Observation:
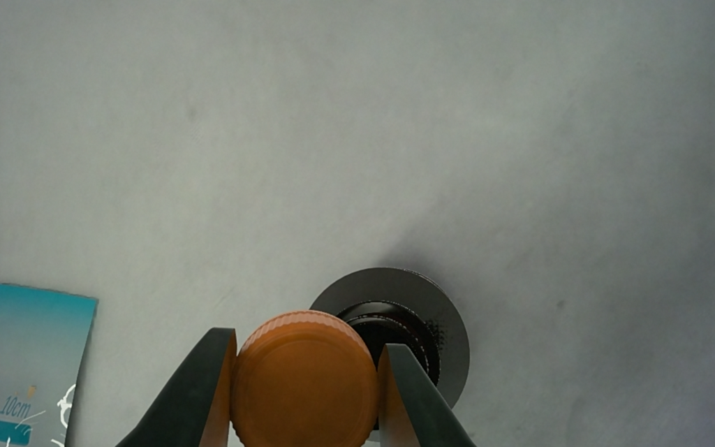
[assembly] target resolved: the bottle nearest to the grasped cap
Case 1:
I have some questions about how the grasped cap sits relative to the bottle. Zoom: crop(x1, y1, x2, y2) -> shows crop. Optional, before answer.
crop(170, 67, 550, 447)
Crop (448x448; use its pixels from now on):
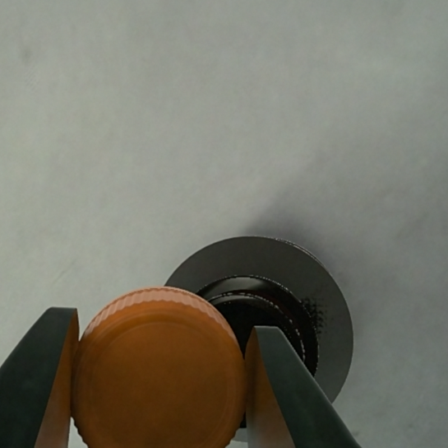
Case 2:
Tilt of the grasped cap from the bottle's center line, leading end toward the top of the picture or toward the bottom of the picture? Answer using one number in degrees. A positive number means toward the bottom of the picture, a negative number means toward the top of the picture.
-3
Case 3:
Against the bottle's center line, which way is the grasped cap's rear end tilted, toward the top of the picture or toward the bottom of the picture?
down
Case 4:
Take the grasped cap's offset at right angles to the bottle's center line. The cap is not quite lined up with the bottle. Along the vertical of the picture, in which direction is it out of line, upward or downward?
Downward
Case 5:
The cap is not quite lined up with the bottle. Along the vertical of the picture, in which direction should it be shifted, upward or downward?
Upward
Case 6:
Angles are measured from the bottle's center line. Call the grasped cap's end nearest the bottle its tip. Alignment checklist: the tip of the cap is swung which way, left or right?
left
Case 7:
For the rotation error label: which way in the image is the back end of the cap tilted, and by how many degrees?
Right, 11°
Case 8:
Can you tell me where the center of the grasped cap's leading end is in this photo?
[158, 369]
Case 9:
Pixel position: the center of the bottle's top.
[237, 361]
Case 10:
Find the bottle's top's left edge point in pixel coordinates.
[170, 360]
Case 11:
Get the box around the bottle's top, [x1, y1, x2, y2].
[171, 294, 303, 428]
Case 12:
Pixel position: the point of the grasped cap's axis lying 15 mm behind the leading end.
[158, 389]
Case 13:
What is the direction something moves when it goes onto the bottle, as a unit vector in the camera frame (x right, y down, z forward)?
[0.10, 0.07, 0.99]
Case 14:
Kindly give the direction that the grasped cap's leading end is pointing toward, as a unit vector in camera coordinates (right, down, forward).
[-0.08, 0.01, 1.00]
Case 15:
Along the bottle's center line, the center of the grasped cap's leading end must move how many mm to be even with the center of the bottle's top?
Hard to tell from nearly end-on: about 0 to 10 mm. A look from the side would help.
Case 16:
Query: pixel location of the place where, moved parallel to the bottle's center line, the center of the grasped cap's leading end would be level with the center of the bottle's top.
[163, 365]
